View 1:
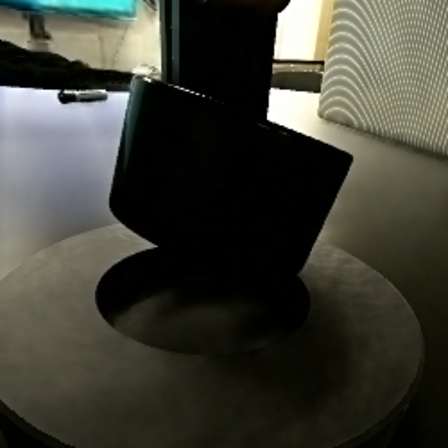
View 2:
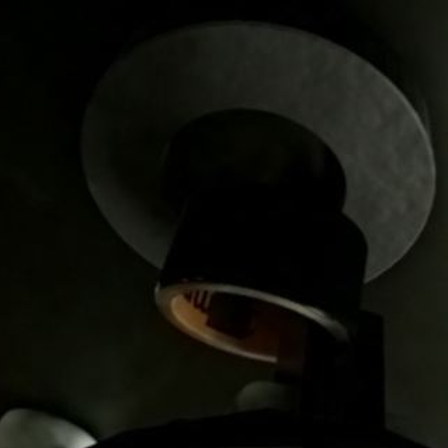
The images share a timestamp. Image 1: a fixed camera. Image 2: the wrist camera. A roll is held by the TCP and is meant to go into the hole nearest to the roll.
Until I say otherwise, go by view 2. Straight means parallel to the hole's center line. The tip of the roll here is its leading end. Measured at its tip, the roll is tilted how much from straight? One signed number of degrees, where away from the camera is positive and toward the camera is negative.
-16°
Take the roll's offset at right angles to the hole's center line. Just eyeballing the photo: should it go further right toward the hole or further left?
It should go further left.
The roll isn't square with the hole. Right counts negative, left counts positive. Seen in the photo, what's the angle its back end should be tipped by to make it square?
-4°
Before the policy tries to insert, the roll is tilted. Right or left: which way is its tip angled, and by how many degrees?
Right, 4 degrees
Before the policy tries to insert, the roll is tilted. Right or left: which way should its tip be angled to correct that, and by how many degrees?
Left, 4 degrees
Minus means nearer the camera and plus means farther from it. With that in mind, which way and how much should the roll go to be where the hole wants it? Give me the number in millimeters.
-5.9 mm
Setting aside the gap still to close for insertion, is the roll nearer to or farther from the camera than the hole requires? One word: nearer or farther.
farther
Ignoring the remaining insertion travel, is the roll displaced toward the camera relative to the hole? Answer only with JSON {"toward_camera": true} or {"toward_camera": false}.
{"toward_camera": false}
